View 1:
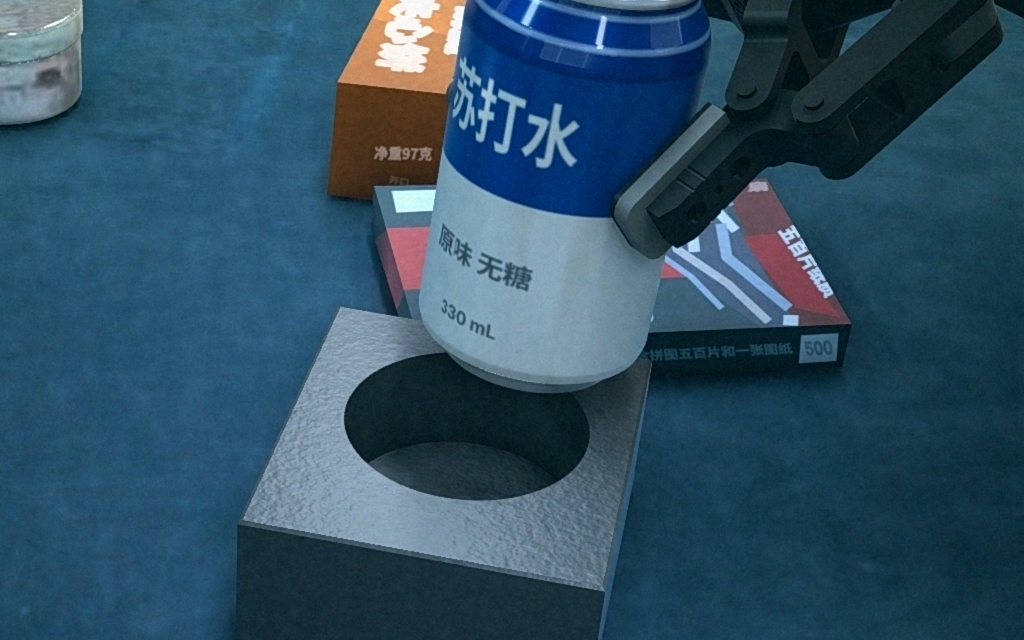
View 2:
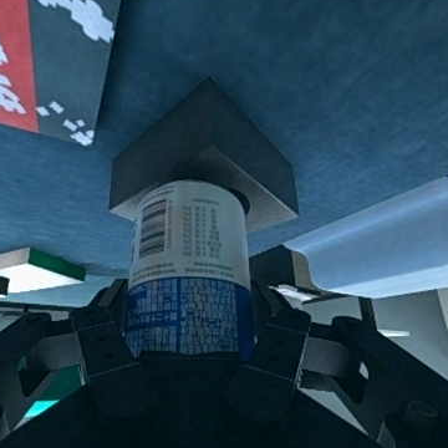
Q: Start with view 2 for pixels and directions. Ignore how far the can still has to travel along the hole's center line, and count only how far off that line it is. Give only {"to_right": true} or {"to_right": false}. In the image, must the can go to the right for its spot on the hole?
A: {"to_right": true}

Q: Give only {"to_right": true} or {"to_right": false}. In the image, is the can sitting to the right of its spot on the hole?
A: {"to_right": false}

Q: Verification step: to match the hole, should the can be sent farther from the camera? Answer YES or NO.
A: YES

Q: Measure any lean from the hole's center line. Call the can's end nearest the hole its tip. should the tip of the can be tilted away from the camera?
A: no

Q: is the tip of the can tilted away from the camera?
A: yes
